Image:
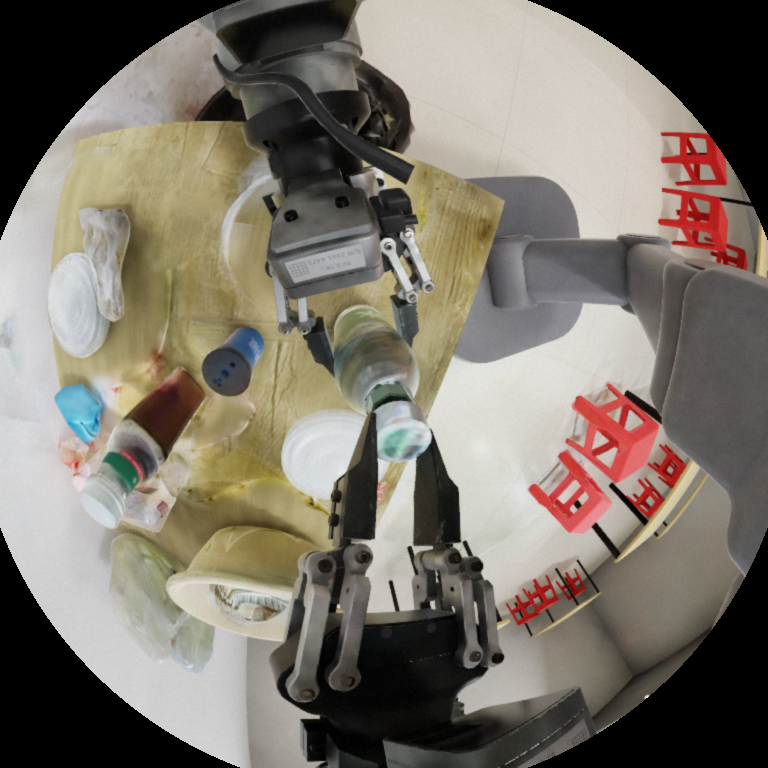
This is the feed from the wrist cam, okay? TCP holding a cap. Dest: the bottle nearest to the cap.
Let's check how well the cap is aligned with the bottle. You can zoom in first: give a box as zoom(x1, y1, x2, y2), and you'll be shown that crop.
zoom(340, 370, 440, 470)
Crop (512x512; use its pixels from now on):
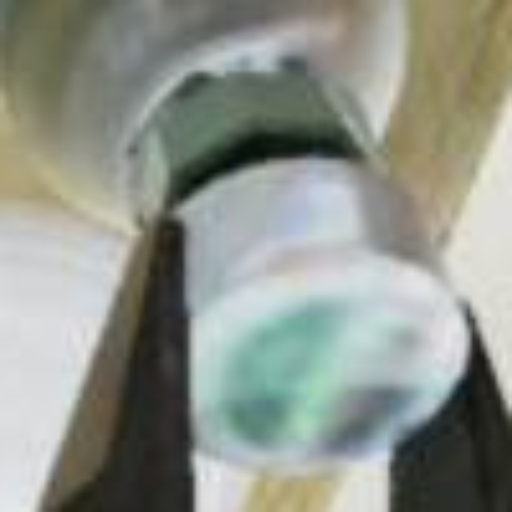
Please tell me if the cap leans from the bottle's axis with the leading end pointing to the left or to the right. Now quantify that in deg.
7° right
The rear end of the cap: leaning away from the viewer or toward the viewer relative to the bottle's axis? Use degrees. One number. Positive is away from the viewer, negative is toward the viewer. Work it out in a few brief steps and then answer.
Leading end at (290, 271)
10 mm back along its center line: (306, 345)
If it were straight, that would be at (313, 330)
The difference has a component of 12.4 px away from the viewer
At about 8.25 px/mm, that's 12.4 / 8.25 = 1.5 mm
Its rear end leans asin(1.5 / 10) = 9° that way, so its leading end points toward the viewer
=> 9
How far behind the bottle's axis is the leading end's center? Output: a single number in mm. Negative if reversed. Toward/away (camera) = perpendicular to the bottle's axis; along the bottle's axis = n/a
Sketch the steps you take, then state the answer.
Leading end at (290, 271), bottle at (274, 226)
Gap along the axis ≈ 3.9 mm
Pushed straight on, it lands at (282, 250)
Its miss has a component of 25.5 px away from the viewer
Scale that way ≈ 8.12 px/mm
Offset = 25.5 / 8.12 = 3.1 mm
=> 3.1
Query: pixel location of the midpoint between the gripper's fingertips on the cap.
(301, 264)
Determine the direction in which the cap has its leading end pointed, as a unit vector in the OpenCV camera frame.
[-0.11, -0.59, 0.80]
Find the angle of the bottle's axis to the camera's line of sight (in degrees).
34
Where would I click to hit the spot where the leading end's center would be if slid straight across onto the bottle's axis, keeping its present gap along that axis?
(283, 247)
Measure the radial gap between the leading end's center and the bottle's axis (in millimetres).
3.1
